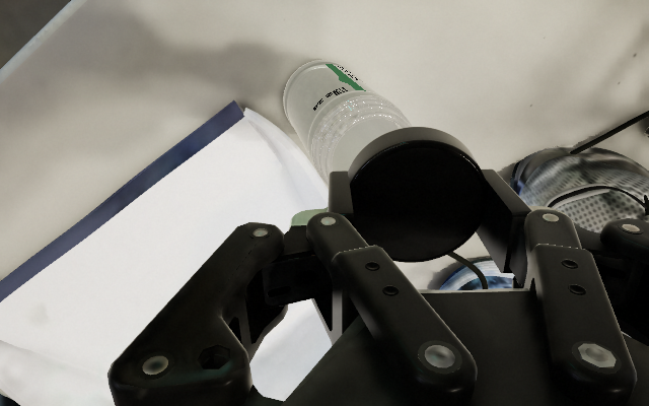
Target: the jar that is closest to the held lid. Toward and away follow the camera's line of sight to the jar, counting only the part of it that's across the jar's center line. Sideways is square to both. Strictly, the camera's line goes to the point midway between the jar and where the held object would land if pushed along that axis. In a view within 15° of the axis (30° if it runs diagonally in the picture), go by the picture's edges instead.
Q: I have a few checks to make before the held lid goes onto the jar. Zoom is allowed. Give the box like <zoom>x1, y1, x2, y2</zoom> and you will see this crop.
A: <zoom>310, 30, 540, 260</zoom>
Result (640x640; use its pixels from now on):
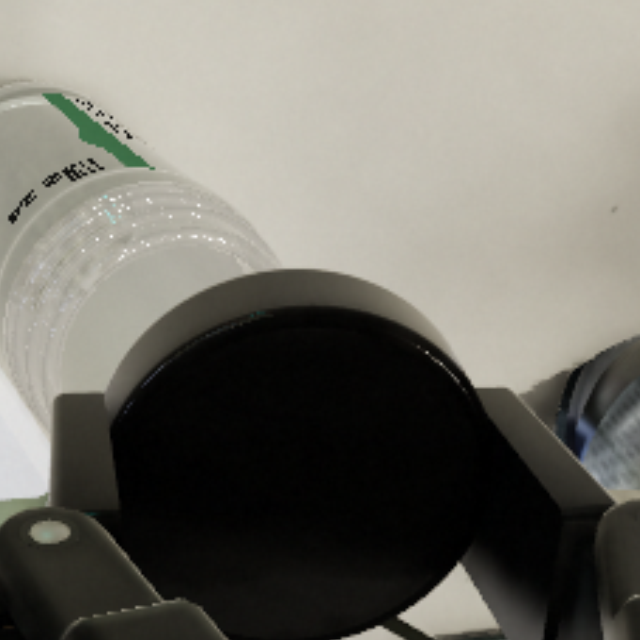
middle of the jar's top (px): (176, 363)
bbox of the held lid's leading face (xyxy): [95, 268, 470, 595]
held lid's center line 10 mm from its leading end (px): (290, 482)
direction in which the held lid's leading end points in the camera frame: [0.03, -0.51, 0.86]
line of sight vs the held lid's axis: 30°
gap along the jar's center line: 0.032 m
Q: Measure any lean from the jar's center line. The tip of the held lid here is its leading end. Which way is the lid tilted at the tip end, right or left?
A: Right
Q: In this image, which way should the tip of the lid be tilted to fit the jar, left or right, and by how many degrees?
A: Left, 13 degrees
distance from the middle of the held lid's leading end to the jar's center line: 0.004 m
